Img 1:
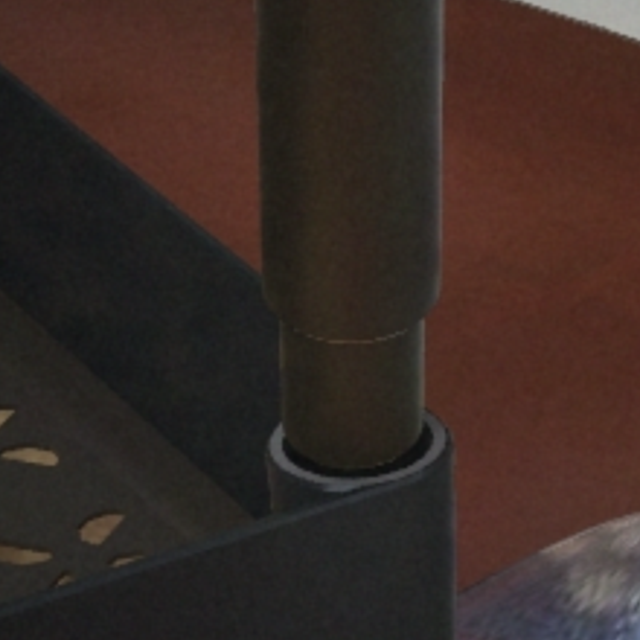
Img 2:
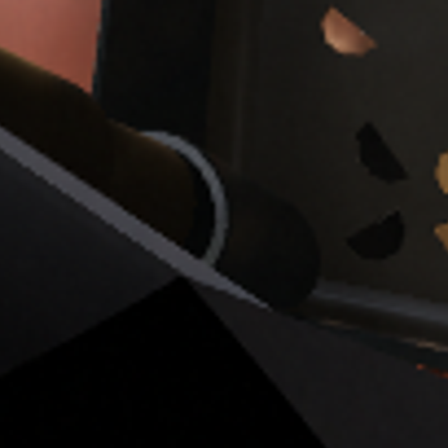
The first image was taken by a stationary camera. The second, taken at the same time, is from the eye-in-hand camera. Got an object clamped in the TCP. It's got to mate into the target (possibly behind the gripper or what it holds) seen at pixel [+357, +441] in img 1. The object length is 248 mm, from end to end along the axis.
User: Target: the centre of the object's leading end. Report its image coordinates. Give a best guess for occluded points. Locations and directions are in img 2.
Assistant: (144, 203)
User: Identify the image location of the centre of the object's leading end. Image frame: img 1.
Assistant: (352, 426)
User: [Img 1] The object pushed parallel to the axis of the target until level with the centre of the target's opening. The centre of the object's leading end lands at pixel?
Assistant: (353, 442)
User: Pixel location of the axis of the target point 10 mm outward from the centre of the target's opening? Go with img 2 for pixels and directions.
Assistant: (112, 195)
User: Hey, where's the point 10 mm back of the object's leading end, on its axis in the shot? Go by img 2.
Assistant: (90, 179)
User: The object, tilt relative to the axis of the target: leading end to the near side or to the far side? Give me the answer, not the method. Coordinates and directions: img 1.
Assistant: Far side
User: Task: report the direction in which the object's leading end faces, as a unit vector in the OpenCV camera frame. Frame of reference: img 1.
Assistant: [-0.04, 0.76, 0.65]
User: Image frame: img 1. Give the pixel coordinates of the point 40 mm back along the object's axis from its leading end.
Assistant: (349, 91)
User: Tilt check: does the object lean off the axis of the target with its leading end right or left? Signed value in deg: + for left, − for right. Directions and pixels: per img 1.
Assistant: 2
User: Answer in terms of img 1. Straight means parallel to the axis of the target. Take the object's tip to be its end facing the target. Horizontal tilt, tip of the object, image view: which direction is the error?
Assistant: Left
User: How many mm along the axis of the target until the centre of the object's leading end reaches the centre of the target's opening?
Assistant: 1.8 mm
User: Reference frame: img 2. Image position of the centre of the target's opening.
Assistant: (151, 210)
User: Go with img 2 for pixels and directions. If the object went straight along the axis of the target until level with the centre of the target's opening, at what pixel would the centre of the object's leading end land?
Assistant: (151, 206)
